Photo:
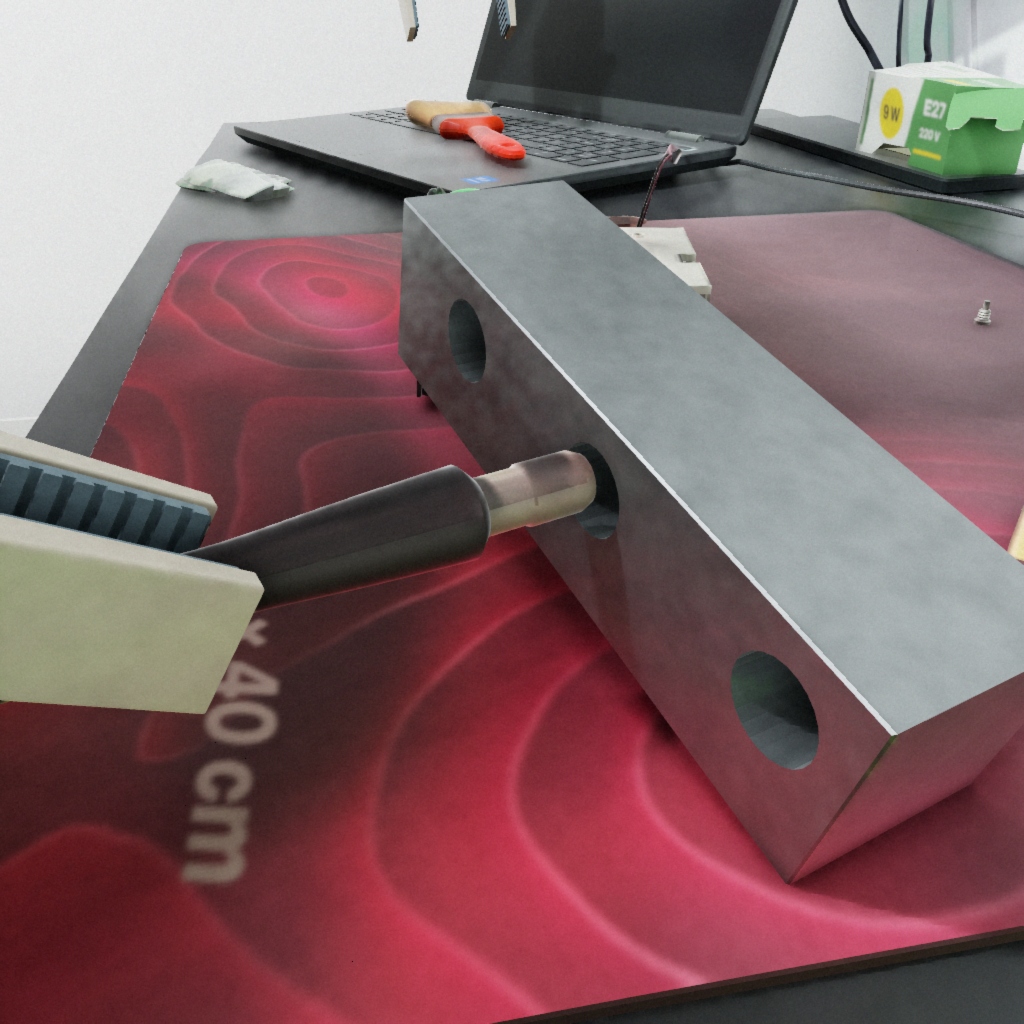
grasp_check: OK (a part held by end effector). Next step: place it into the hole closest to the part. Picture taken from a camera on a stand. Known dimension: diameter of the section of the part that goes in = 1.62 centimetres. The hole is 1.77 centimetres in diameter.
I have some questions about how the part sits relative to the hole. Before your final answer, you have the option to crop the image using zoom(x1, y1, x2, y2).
zoom(290, 320, 690, 720)
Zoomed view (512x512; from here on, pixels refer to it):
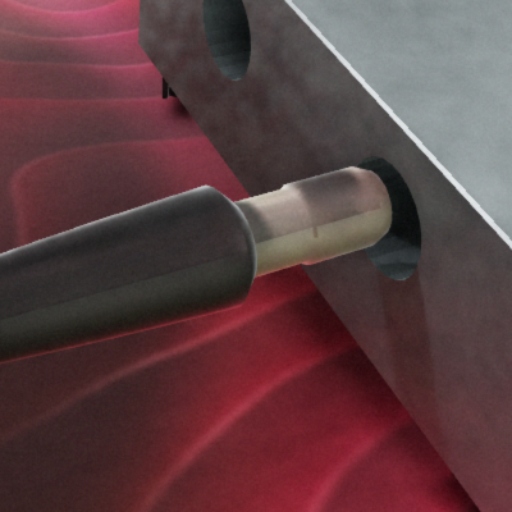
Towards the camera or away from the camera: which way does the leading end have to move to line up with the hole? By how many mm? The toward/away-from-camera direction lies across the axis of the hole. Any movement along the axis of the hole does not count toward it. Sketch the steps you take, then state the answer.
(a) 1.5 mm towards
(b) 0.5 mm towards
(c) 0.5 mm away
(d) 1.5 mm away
Leading end at (373, 202), hole at (384, 218)
Gap along the axis ≈ 1.9 mm
Pushed straight in, it lands at (385, 199)
Its miss has a component of 5.4 px towards the camera
Scale that way ≈ 3.61 px/mm
Offset = 5.4 / 3.61 = 1.5 mm
=> d
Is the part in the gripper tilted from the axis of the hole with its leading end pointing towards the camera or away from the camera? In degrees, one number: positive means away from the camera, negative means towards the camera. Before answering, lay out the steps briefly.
If it were straight, the part would be seen about 61° from end-on
It's seen about 61° from end-on
Its rear end leans 61 - 61 = 0°
=> 0
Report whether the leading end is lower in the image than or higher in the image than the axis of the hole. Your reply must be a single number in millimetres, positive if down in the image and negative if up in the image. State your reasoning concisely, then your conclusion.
Leading end at (373, 202), hole at (384, 218)
Gap along the axis ≈ 1.9 mm
Pushed straight in, it lands at (385, 199)
Its miss has a component of 18.1 px up in the image
Scale that way ≈ 7.23 px/mm
Offset = 18.1 / 7.23 = 2.5 mm
=> -2.5
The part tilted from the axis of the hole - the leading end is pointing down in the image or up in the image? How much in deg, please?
0°
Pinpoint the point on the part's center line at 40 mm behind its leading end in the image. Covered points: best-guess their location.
(99, 279)
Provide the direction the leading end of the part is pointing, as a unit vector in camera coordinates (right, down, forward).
[0.88, -0.25, 0.41]
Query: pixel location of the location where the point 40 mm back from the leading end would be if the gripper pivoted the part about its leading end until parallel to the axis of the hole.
(98, 278)
